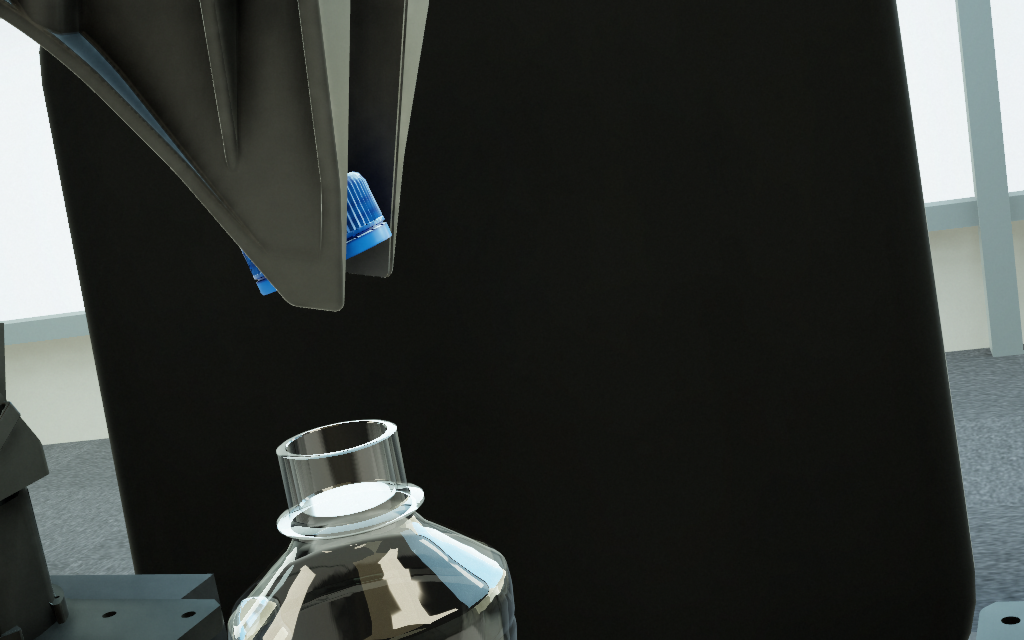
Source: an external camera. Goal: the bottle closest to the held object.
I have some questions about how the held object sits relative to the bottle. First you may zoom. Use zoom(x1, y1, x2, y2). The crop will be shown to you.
zoom(180, 160, 570, 550)
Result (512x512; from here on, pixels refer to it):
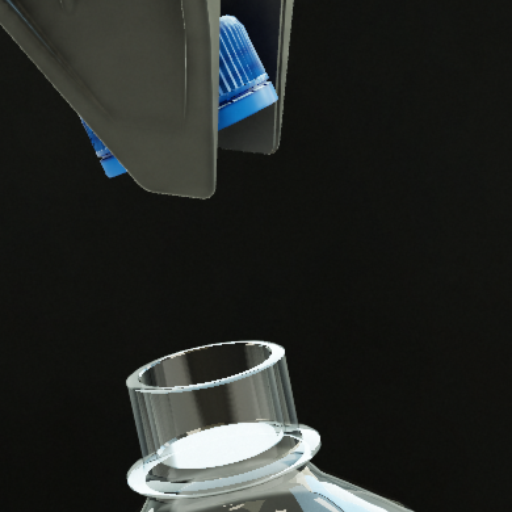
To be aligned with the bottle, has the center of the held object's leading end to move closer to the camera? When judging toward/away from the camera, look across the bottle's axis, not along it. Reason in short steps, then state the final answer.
Lower end at (193, 138), bottle at (205, 364)
Gap along the axis ≈ 35.2 mm
Pushed straight on, it lands at (232, 333)
Its miss has a component of 24.3 px farther from the camera
Scale that way ≈ 1.5 px/mm
Offset = 24.3 / 1.5 = 16.2 mm
Answer: Yes
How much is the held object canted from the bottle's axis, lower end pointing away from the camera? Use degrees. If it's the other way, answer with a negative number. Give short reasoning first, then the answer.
If it were straight, the held object would be seen about 82° from end-on
It's seen about 88° from end-on
Its top leans 88 - 82 = 6° farther from the camera, so its lower end points closer to the camera
Answer: -6
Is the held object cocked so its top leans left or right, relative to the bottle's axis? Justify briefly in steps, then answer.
Lower end at (193, 138)
10 mm back along its center line: (168, 84)
If it were straight, that would be at (182, 80)
The difference has a component of 14.5 px left
At about 5.92 px/mm, that's 14.5 / 5.92 = 2.4 mm
Its top leans asin(2.4 / 10) = 14° that way, so its lower end points right
Answer: Left
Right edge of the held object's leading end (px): (278, 98)
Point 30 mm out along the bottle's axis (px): (170, 189)
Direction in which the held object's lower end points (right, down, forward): [0.41, 0.90, 0.13]
